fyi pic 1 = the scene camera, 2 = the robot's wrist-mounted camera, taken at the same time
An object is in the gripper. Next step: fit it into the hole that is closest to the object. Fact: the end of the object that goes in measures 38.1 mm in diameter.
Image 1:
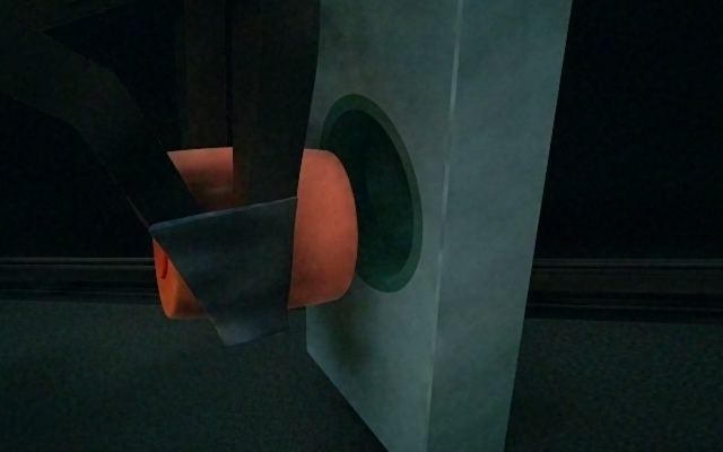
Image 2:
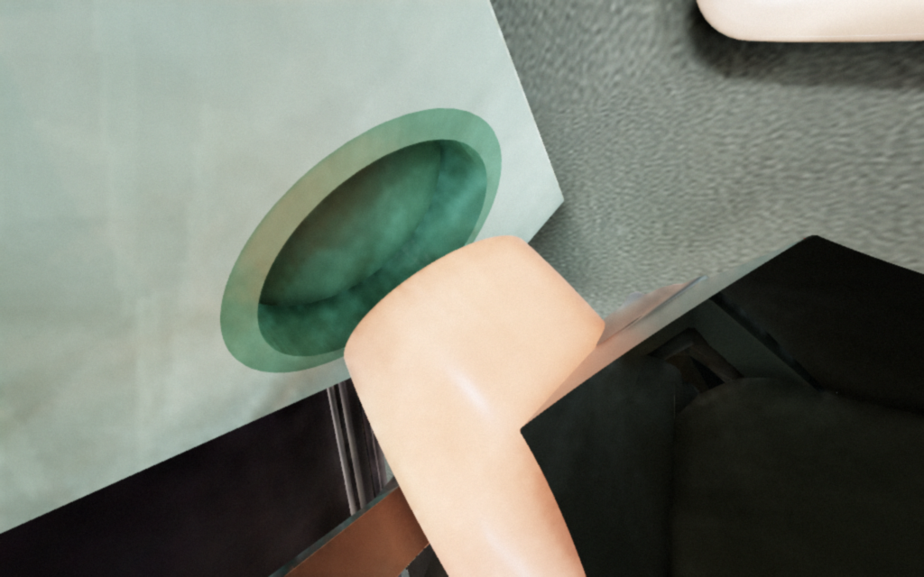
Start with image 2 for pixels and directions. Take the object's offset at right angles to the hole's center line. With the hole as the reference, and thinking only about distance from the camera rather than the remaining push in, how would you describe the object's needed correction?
Closer to the camera
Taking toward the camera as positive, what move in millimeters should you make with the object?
8 mm
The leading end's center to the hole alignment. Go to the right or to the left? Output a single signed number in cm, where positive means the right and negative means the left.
0.0
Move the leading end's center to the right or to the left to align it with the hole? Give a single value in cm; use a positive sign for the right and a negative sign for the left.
0.0
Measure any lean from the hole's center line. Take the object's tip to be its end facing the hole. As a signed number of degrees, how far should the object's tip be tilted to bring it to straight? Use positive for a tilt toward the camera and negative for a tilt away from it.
+3°
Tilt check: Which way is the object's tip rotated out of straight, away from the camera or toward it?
The tip is rotated 3° away from the camera.
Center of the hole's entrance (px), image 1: (365, 195)
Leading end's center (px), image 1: (329, 225)
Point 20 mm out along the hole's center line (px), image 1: (289, 213)
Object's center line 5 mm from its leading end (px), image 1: (310, 226)
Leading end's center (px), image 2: (441, 306)
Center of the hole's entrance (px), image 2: (396, 263)
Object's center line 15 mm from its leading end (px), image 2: (491, 378)
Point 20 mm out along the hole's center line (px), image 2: (485, 354)
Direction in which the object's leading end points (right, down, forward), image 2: [-0.56, -0.77, 0.31]
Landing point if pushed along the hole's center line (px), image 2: (411, 275)
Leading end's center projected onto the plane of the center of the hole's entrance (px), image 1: (359, 217)
